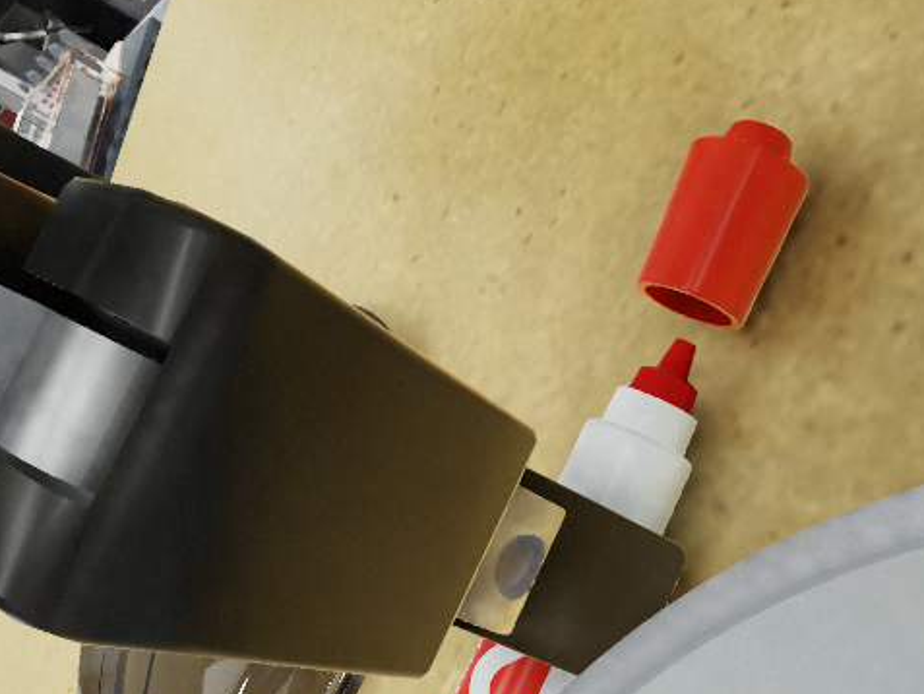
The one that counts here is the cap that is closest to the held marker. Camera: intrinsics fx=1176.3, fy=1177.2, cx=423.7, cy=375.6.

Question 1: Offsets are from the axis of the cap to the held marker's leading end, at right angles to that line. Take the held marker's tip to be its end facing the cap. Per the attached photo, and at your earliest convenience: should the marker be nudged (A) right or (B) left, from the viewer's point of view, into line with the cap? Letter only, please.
B
